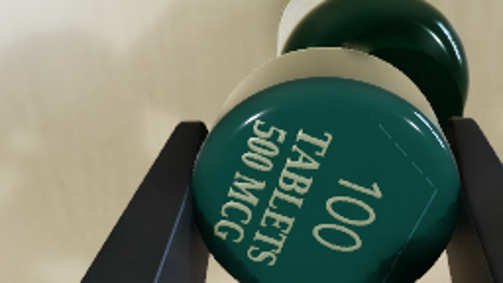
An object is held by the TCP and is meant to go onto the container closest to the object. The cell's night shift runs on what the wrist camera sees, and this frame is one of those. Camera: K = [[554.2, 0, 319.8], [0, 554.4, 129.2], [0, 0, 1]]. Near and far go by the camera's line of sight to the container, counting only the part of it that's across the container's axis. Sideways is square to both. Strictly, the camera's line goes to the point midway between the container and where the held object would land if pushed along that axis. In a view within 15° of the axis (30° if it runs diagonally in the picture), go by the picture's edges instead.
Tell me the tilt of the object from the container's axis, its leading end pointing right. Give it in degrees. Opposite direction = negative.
7
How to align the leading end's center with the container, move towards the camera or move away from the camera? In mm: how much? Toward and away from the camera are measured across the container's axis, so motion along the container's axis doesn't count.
6.5 mm away
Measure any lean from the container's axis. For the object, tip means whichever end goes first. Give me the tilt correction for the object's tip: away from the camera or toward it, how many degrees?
Away from the camera, 3°
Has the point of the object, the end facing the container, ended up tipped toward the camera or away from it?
Toward the camera
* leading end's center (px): (326, 155)
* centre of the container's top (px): (392, 118)
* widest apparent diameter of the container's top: 146 px
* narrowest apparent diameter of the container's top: 134 px
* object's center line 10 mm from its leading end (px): (325, 184)
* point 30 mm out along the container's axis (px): (426, 176)
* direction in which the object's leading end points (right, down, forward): [0.03, -0.41, 0.91]
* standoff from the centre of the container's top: 22.1 mm
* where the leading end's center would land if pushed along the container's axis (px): (318, 116)
